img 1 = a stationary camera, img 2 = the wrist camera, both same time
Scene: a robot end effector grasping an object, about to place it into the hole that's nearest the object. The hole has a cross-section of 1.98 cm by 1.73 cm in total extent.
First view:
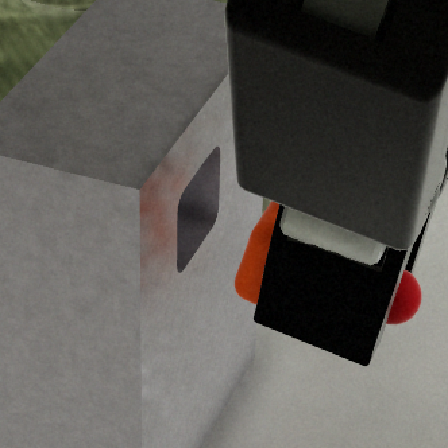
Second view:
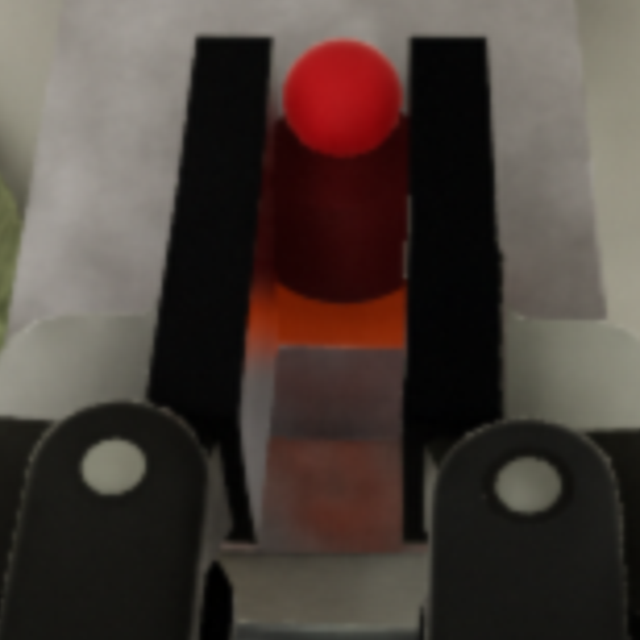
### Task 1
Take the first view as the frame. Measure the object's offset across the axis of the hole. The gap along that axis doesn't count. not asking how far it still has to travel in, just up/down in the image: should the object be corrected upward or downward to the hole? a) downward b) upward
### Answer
b
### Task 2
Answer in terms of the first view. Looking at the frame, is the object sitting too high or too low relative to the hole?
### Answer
Too low
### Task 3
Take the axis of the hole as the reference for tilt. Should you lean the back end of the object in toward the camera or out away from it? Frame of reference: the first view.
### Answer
toward
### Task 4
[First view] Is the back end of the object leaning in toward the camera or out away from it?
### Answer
away
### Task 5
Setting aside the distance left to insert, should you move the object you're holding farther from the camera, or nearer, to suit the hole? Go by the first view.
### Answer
Nearer
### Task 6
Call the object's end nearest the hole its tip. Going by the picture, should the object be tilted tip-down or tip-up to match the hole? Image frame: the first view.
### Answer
tip-down
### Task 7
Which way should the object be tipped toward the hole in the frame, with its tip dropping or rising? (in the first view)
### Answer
dropping
